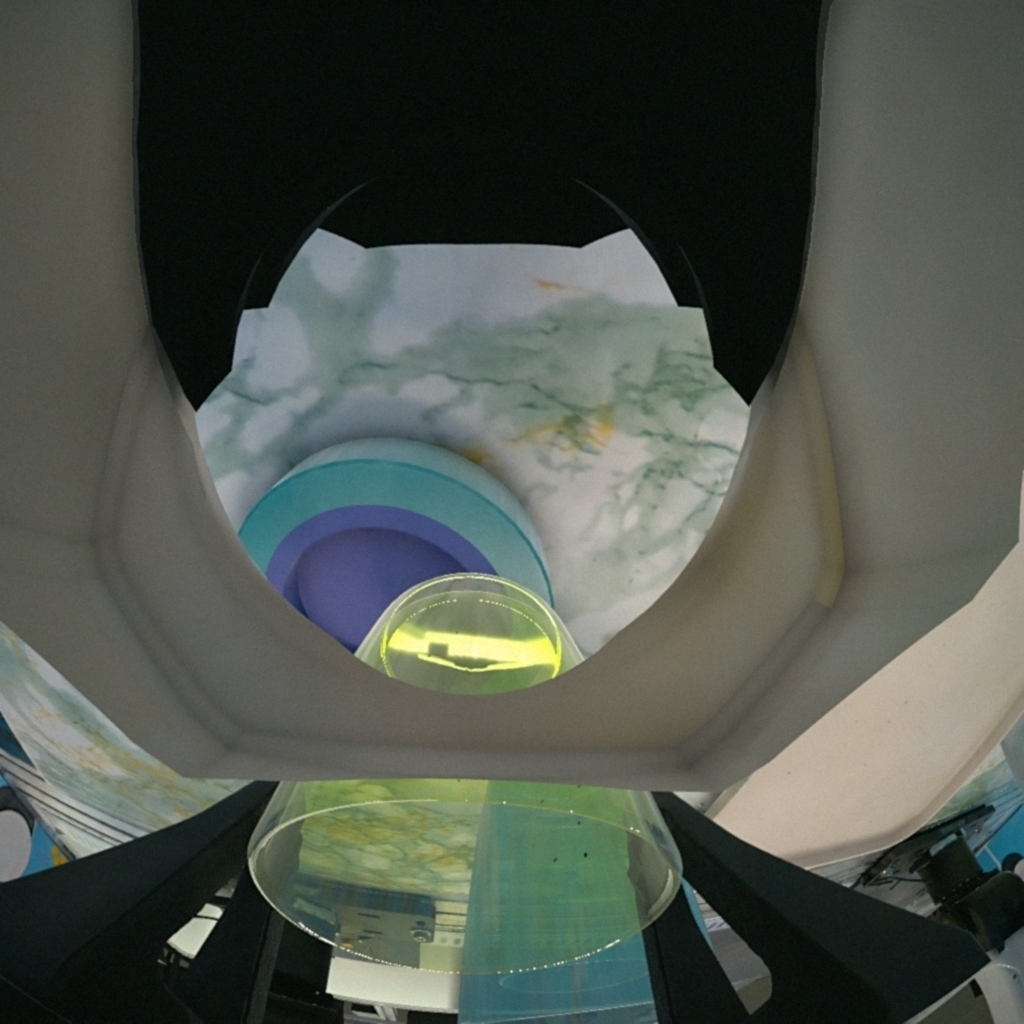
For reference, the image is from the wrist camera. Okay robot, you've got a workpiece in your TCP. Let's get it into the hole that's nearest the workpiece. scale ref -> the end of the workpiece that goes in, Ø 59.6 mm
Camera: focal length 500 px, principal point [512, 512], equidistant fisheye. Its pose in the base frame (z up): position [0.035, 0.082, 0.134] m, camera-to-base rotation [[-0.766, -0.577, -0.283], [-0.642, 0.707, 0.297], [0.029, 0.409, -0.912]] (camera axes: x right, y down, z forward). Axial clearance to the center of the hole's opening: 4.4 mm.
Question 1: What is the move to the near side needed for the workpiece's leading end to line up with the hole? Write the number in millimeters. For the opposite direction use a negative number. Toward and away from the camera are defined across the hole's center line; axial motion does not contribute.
1.9
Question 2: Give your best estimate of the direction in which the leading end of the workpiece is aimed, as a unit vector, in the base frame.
[-0.04, 0.07, -1.00]
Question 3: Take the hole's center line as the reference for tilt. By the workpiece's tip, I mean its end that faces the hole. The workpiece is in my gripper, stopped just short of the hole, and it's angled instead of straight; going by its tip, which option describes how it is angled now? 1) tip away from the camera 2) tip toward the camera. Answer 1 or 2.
1
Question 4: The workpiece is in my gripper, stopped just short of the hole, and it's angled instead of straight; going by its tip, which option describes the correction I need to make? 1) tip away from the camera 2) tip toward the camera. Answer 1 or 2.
2
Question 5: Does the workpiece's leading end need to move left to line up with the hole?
Yes
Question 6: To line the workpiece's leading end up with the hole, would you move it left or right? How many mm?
Left, 26.6 mm
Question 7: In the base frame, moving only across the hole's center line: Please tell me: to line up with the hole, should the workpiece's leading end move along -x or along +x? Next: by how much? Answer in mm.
+x, 24.6 mm
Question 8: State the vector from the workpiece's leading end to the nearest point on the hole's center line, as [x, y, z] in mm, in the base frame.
[24.6, 10.3, 0.0]
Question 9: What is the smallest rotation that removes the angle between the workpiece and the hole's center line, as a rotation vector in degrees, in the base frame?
[-4, -2, 0]
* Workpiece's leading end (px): [471, 655]
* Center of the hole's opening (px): [383, 623]
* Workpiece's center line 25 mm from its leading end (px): [468, 714]
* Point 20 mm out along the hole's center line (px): [369, 669]
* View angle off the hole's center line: 39 degrees
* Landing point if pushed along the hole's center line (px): [471, 645]
